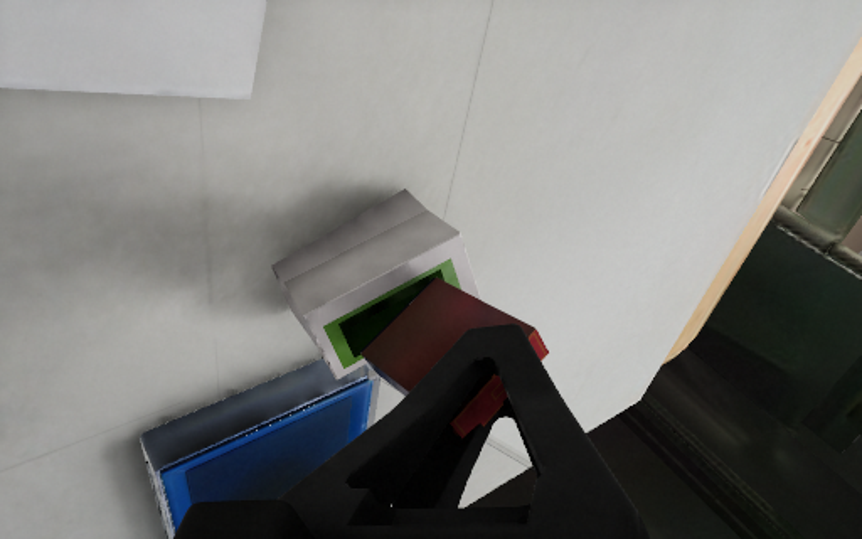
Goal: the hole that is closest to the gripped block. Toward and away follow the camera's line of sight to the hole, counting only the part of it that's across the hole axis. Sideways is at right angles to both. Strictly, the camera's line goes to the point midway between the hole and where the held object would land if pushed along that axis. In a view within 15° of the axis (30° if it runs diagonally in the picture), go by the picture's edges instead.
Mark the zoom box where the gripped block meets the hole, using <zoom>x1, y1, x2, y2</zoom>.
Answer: <zoom>250, 170, 570, 490</zoom>
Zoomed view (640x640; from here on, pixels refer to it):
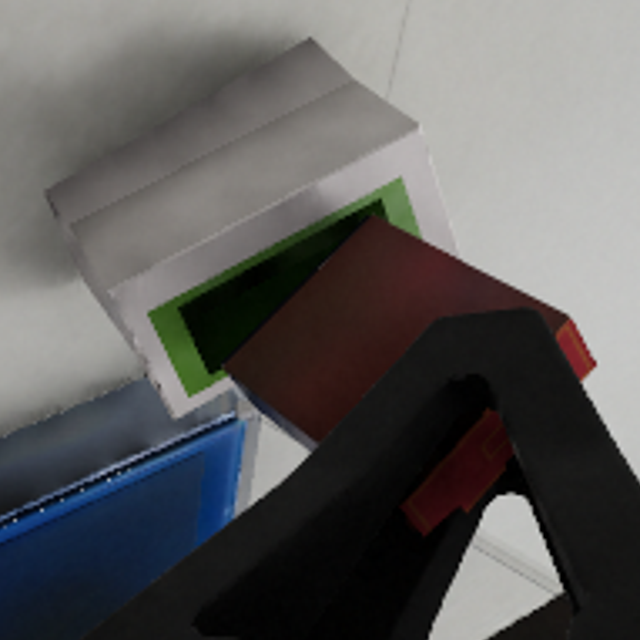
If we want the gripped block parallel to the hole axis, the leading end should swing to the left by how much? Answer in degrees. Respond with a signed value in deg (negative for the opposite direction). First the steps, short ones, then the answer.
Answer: Leading end at (310,307)
30 mm back along its center line: (437,390)
If it were straight, that would be at (401,410)
The difference has a component of 40.2 px to the right
At about 7.7 px/mm, that's 40.2 / 7.7 = 5.2 mm
Its back end leans asin(5.2 / 30) = 10° that way, so its leading end points to the left
So: -10
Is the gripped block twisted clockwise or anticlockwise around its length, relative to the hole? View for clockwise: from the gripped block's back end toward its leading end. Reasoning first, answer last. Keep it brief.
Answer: Across its leading end, its midline runs from (234,384) to (382,233)
Matched to the hole, that would run from (224,369) to (390,250)
So it's rolled about 12° anticlockwise
So: anticlockwise
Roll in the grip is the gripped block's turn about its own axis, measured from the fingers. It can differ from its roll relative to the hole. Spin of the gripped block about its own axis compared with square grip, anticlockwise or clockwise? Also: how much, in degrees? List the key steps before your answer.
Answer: Across its leading end, its midline runs from (234,384) to (382,233)
Square in the fingers, that would run from (225,371) to (389,248)
So it's rolled about 11° anticlockwise
So: anticlockwise, 11°
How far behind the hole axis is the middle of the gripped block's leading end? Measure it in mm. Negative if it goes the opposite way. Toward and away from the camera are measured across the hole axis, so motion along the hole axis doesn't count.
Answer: -0.6
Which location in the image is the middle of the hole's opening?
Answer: (295,286)
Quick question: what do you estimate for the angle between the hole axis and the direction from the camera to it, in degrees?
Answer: 35°
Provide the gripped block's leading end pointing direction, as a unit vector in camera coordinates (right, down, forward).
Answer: [-0.59, -0.29, 0.75]
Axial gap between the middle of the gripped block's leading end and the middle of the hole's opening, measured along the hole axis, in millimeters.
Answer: 7.4 mm
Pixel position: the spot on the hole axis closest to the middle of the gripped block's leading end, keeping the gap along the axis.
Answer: (314,307)
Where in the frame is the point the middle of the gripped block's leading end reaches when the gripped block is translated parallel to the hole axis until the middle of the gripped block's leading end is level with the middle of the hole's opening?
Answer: (291,286)
